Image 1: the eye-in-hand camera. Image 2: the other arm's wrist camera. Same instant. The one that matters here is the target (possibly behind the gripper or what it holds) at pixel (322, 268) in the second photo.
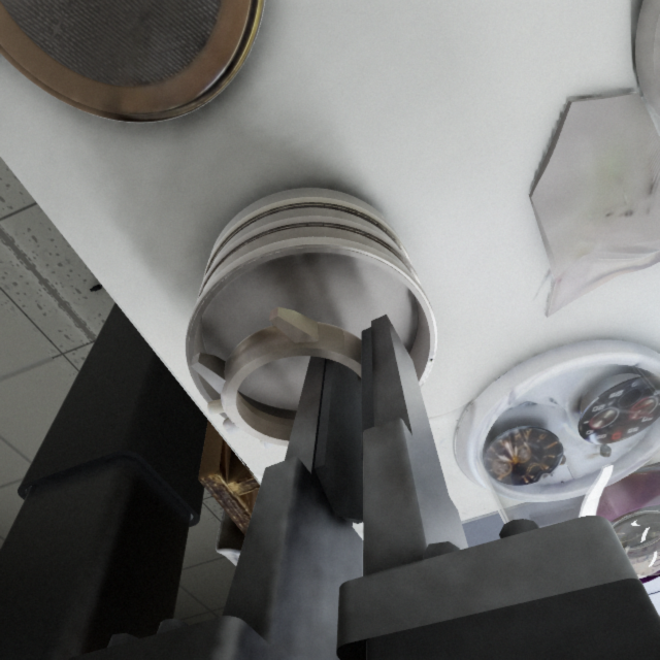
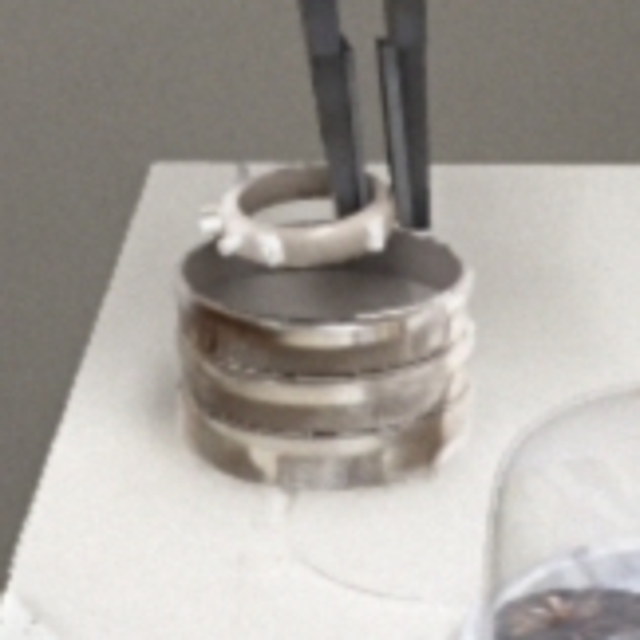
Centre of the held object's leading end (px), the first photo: [302, 375]
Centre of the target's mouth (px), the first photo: [314, 358]
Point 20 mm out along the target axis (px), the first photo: [318, 410]
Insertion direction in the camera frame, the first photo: [-0.08, -0.58, 0.81]
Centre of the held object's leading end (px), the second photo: [309, 232]
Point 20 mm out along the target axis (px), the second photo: [321, 185]
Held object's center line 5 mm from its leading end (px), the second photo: [307, 212]
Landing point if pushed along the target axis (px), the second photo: [309, 264]
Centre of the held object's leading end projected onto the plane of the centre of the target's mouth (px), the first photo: [300, 356]
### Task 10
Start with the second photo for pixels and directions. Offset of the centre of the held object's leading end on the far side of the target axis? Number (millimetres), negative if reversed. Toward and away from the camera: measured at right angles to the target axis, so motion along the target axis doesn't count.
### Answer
+2
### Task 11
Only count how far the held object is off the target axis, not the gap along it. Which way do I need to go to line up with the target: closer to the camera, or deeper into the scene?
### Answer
Closer to the camera.
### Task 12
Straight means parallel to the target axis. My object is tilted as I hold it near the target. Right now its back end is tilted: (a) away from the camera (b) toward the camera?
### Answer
b
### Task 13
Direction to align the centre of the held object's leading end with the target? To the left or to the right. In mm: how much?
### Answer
Right, 3 mm
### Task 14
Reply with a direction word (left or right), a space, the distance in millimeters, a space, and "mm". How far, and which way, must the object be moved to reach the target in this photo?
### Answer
right 3 mm
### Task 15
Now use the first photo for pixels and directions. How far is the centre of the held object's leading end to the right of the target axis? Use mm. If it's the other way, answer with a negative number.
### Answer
-4
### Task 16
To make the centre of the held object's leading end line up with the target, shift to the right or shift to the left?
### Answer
Right
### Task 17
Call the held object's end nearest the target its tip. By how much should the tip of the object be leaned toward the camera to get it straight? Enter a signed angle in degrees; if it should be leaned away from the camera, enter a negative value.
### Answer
-6°
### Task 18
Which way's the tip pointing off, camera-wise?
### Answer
Toward the camera.
